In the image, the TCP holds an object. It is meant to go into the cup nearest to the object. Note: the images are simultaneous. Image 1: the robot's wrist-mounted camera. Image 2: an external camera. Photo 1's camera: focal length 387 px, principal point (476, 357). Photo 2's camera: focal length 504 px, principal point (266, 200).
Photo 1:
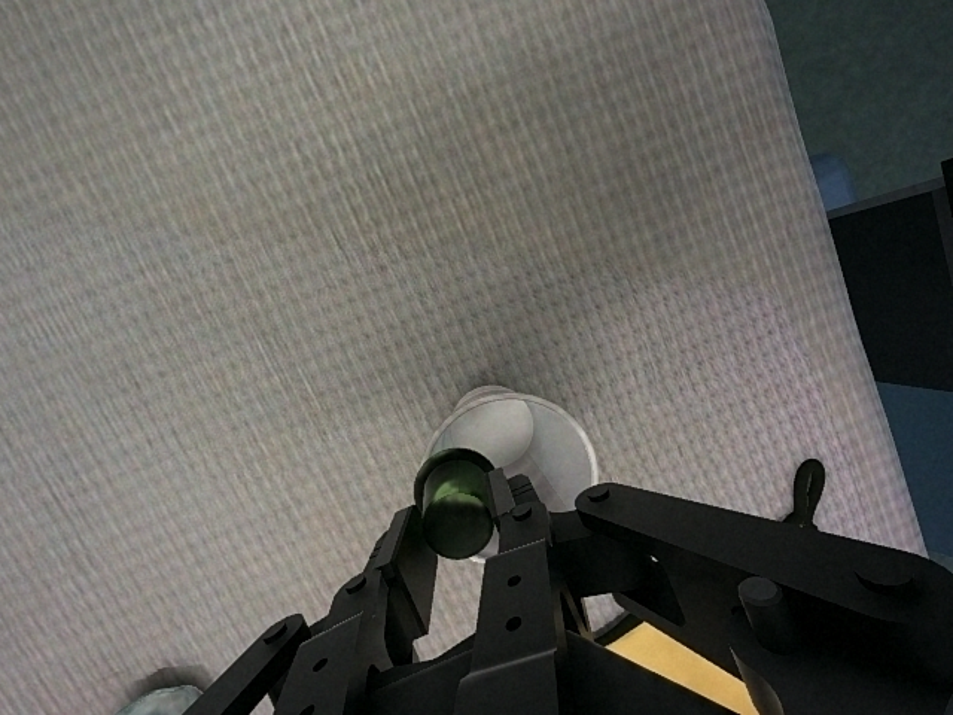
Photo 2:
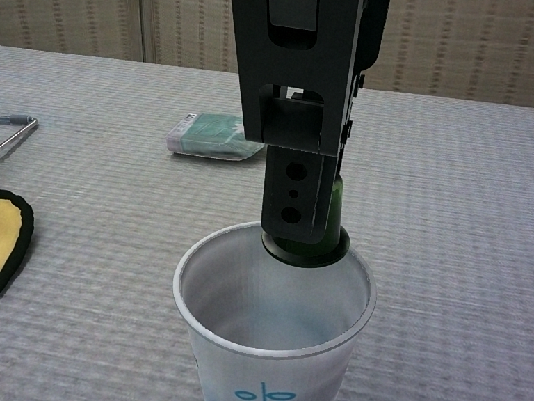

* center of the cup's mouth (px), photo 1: (509, 482)
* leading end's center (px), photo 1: (457, 489)
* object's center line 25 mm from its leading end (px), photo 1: (458, 522)
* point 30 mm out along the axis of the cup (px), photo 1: (522, 519)
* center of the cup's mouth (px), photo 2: (274, 276)
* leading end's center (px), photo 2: (305, 240)
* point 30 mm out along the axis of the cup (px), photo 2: (278, 207)
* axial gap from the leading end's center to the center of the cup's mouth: 3.9 mm
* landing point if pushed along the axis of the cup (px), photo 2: (304, 248)
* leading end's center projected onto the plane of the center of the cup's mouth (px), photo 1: (457, 485)

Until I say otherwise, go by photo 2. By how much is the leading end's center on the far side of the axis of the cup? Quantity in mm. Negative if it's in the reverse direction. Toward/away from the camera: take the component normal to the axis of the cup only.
+18.5

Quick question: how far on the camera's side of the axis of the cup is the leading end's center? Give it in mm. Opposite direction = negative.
-18.5

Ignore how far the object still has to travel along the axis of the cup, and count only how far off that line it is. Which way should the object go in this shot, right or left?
It should go left.

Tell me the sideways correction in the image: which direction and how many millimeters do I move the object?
Left, 10.6 mm

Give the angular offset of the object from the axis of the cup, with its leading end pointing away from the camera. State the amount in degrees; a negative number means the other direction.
0

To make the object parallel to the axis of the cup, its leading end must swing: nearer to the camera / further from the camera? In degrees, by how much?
0°
